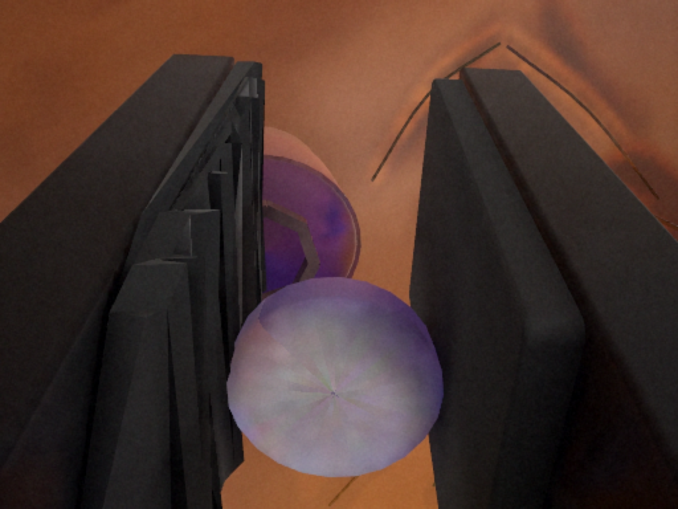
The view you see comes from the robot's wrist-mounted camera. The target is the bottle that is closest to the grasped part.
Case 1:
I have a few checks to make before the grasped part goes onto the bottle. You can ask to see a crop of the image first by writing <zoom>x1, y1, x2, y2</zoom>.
<zoom>200, 130, 530, 460</zoom>
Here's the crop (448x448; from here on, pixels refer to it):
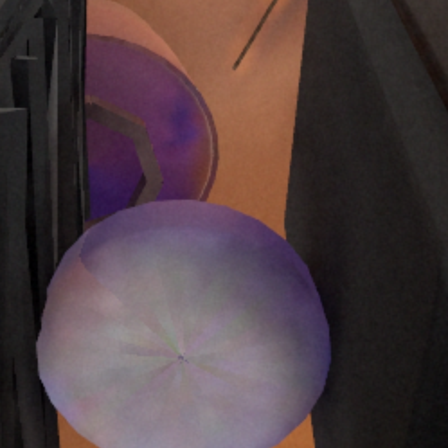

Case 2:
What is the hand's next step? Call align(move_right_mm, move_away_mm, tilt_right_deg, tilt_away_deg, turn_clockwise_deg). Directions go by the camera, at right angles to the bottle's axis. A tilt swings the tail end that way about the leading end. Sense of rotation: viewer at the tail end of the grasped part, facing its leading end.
align(-5.8, -3.5, 6, 3, 0)
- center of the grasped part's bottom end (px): (183, 311)
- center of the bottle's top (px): (86, 178)
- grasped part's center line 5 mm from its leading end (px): (183, 341)
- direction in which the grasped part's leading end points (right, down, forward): [0.00, -0.23, 0.97]
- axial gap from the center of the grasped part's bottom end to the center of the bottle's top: 23 mm
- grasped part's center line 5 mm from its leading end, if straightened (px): (192, 344)
